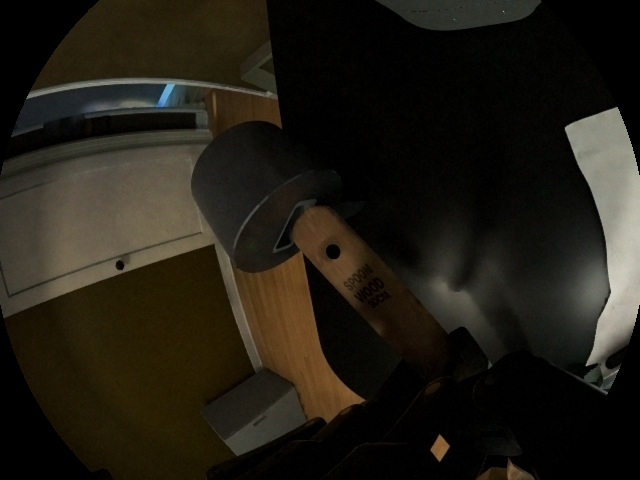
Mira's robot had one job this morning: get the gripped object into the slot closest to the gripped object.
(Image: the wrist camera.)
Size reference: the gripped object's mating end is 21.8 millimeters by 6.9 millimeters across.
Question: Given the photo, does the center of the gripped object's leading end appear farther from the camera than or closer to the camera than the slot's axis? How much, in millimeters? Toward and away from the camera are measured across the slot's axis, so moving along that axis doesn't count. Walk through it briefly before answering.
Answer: Leading end at [302, 215], slot at [293, 227]
Gap along the axis ≈ 0.7 mm
Pushed straight in, it lands at [301, 214]
Its miss has a component of 3.9 px closer to the camera
Scale that way ≈ 0.97 px/mm
Offset = 3.9 / 0.97 = 4.0 mm
Final answer: closer, 4.0 mm

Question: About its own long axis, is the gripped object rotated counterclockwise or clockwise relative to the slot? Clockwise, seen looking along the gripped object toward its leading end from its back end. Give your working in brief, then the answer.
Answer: Across its leading end, its midline runs from [293, 226] to [312, 203]
Matched to the slot, that would run from [296, 225] to [310, 204]
So it's rolled about 16° clockwise
Final answer: clockwise

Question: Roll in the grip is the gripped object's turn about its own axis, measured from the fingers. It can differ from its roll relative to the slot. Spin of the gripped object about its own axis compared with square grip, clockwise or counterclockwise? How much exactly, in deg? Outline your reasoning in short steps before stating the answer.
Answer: Across its leading end, its midline runs from [293, 226] to [312, 203]
Square in the fingers, that would run from [295, 225] to [310, 203]
So it's rolled about 14° clockwise
Final answer: clockwise, 14 degrees

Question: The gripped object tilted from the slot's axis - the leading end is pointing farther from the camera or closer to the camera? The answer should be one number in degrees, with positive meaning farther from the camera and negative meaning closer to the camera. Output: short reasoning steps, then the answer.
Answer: If it were straight, the gripped object would be seen about 64° from end-on
It's seen about 70° from end-on
Its back end leans 70 - 64 = 6° farther from the camera, so its leading end points closer to the camera
Final answer: -6

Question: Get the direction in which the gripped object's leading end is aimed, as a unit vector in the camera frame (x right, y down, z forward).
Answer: [-0.66, -0.72, 0.21]

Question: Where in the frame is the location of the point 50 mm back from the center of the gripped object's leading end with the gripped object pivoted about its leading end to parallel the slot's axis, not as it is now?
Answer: [386, 302]

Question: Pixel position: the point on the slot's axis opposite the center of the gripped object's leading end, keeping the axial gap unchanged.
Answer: [294, 228]

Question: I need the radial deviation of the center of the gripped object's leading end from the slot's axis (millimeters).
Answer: 7.8 mm
